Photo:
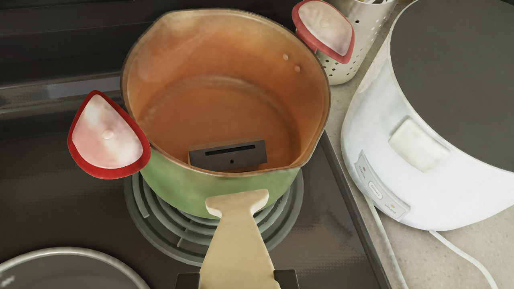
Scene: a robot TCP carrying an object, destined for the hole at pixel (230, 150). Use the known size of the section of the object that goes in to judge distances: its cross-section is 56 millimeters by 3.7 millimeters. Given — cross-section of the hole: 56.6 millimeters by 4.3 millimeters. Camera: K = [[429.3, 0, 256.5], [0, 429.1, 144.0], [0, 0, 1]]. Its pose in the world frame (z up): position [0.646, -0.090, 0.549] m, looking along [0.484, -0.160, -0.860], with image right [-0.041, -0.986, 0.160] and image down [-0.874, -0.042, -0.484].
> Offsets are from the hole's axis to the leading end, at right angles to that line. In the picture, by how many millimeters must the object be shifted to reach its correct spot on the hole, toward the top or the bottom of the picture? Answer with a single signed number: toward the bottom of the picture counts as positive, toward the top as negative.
-26.5 mm
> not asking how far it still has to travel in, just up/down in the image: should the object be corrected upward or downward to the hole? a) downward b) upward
b
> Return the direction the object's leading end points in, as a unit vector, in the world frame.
[0.49, -0.12, -0.86]
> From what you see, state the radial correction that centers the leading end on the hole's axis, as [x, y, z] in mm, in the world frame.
[20.9, 0.3, 16.4]
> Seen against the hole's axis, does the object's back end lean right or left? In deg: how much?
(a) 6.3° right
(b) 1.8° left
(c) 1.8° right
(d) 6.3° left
d
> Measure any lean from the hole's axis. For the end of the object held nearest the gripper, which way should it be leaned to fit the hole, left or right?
right
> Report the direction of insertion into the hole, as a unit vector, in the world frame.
[0.62, 0.00, -0.79]
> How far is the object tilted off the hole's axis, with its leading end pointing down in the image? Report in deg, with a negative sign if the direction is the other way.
8.9
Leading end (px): (237, 193)
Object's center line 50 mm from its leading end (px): (237, 201)
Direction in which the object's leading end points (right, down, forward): [-0.04, -0.01, 1.00]
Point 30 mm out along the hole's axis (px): (232, 155)
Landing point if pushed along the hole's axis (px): (229, 173)
